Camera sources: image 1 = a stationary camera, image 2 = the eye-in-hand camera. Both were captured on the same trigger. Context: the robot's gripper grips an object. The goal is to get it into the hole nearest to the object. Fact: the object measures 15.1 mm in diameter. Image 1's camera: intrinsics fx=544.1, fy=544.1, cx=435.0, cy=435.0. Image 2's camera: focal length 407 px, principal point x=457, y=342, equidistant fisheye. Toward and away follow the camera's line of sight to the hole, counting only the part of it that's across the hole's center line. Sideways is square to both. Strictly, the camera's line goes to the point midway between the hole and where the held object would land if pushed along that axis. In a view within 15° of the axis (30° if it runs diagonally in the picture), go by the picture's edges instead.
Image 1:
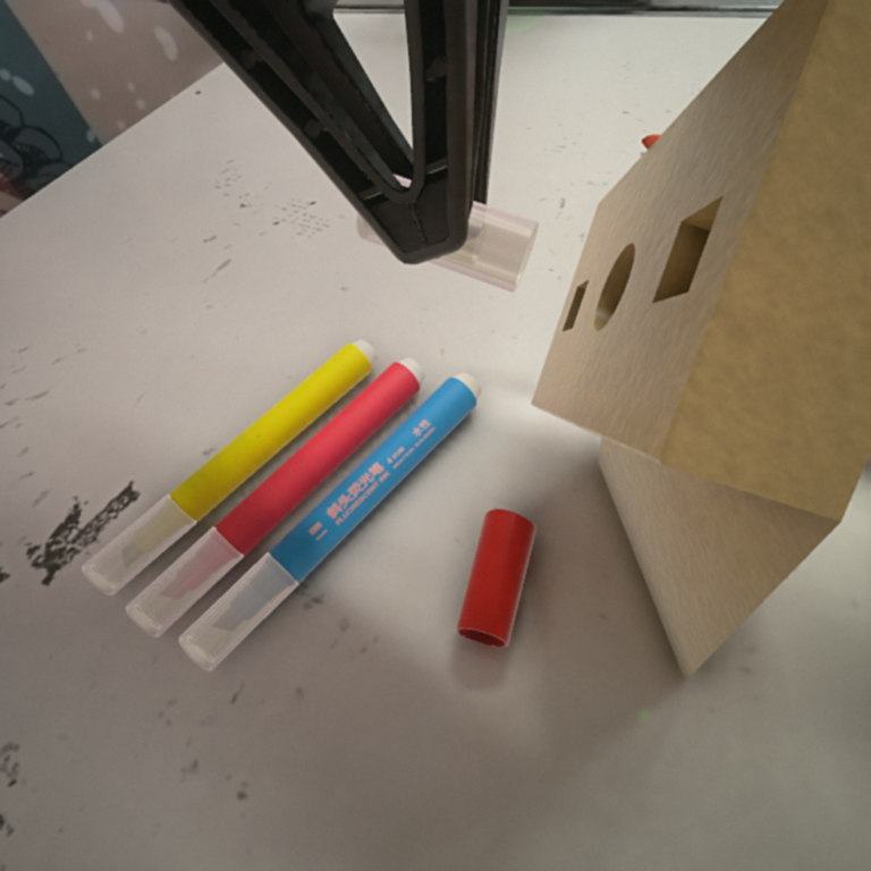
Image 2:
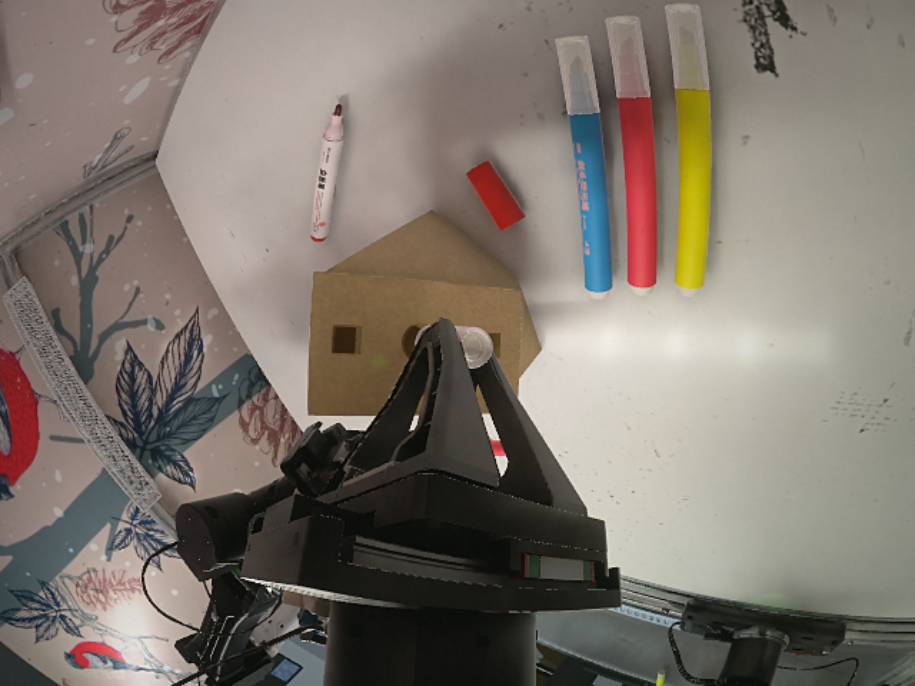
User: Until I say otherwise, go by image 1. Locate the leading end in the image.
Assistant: x=526, y=258
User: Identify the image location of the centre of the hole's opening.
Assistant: x=613, y=288
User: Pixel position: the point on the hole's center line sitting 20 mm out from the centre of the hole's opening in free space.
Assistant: x=525, y=260
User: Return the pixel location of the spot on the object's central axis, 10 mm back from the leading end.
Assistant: x=482, y=243
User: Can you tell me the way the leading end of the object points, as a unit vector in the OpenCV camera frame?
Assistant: [0.92, 0.36, -0.12]
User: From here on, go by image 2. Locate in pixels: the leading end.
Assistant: x=430, y=342
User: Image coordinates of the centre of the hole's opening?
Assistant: x=421, y=342
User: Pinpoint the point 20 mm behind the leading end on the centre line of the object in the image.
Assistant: x=453, y=345
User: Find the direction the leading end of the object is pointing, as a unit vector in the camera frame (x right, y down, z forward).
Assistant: [-0.50, -0.05, 0.87]
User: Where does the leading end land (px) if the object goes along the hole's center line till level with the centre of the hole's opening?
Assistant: x=418, y=342
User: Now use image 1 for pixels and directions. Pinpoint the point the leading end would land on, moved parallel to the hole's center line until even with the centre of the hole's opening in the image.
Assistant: x=615, y=287
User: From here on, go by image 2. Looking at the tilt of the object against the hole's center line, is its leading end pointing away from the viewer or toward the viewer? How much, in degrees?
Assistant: 8 degrees toward
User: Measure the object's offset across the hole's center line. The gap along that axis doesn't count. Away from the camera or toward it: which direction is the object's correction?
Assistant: Away from the camera.
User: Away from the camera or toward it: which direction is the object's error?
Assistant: Toward the camera.
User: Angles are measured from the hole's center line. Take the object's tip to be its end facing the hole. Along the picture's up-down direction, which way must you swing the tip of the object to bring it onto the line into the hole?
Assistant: Downward
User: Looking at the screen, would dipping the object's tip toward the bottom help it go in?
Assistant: Yes
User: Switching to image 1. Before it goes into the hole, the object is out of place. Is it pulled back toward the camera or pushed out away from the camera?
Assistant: Pulled back
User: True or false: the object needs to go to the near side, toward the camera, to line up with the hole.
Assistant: False
